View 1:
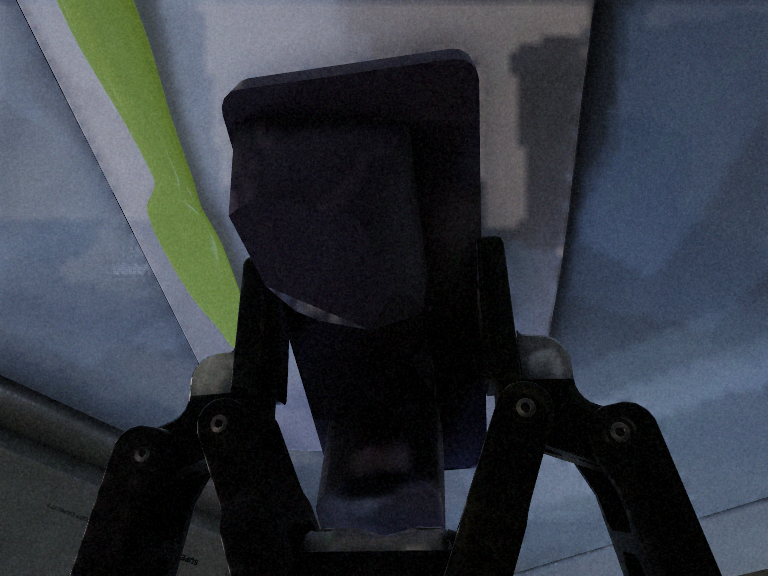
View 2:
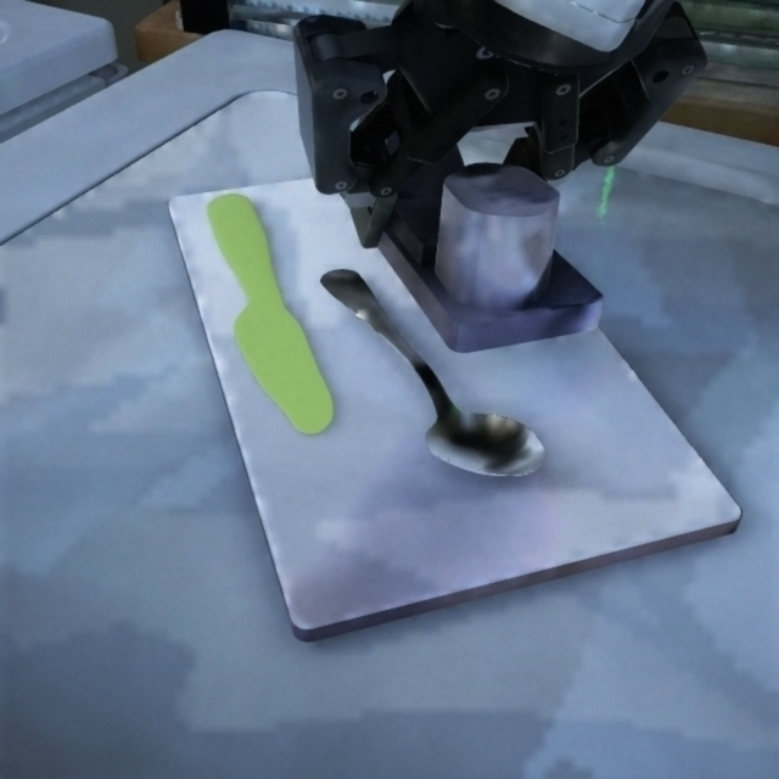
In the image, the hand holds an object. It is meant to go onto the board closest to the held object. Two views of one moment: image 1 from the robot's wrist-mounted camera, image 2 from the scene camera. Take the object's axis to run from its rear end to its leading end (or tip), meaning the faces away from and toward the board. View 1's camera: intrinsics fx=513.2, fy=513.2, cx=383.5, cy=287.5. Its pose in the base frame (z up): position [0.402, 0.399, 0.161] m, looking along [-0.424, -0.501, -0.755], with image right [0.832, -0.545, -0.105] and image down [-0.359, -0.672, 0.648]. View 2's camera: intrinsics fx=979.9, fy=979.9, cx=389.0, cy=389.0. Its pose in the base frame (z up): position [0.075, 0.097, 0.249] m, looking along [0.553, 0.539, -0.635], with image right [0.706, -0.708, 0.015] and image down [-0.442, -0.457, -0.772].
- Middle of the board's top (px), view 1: (339, 244)
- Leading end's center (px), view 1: (384, 307)
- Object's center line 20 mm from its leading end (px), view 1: (381, 352)
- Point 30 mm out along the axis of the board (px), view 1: (323, 300)
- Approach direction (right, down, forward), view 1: [0.10, -0.65, 0.75]
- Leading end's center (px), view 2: (452, 250)
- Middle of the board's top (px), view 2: (402, 323)
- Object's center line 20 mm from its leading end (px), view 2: (457, 203)
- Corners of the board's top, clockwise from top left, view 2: (165, 196), (461, 156), (757, 514), (295, 629)
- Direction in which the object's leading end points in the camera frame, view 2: [-0.06, 0.82, 0.57]
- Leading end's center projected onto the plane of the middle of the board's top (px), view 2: (447, 317)
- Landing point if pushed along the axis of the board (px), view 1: (393, 245)
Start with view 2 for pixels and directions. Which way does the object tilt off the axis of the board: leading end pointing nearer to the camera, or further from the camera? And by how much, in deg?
5° nearer
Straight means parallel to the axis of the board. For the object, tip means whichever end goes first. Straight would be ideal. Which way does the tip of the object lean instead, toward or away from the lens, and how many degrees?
Toward the lens, 5°
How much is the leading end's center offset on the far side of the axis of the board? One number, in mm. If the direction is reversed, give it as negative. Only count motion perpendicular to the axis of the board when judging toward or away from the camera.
6.1
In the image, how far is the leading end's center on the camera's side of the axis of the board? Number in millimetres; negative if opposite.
-6.1
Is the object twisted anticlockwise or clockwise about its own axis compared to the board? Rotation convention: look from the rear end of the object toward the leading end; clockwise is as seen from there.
Anticlockwise
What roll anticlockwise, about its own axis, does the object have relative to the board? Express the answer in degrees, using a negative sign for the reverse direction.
2
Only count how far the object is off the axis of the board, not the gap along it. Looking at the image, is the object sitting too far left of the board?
No
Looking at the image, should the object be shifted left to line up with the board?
Yes
